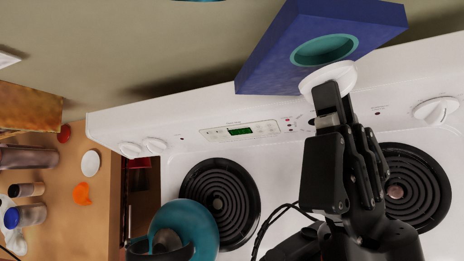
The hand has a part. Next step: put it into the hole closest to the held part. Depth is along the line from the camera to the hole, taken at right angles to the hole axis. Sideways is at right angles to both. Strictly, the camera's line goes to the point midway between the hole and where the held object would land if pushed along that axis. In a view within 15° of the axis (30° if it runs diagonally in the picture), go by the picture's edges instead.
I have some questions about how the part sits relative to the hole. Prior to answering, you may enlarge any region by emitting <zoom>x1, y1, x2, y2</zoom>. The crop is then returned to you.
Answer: <zoom>260, 0, 380, 120</zoom>
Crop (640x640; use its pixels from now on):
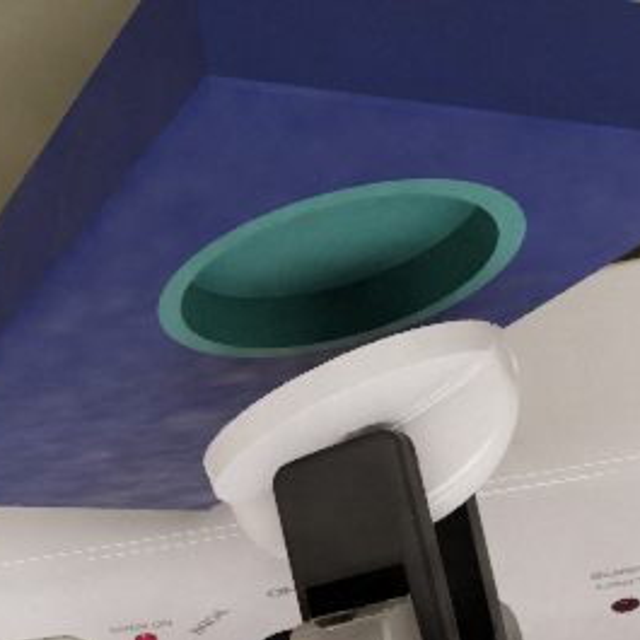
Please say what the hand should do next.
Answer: Swing the part's tail end 13 degrees left, pivoting on its leading end. Then guide it straight in.
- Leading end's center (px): (348, 407)
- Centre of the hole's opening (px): (332, 280)
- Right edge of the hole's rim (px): (498, 238)
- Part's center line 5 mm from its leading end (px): (359, 433)
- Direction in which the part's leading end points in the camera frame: [-0.28, -0.93, 0.23]
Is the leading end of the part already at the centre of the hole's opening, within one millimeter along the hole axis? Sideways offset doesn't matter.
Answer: No
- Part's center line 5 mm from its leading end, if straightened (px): (352, 434)
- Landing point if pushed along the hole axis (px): (329, 280)
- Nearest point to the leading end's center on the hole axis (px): (351, 407)
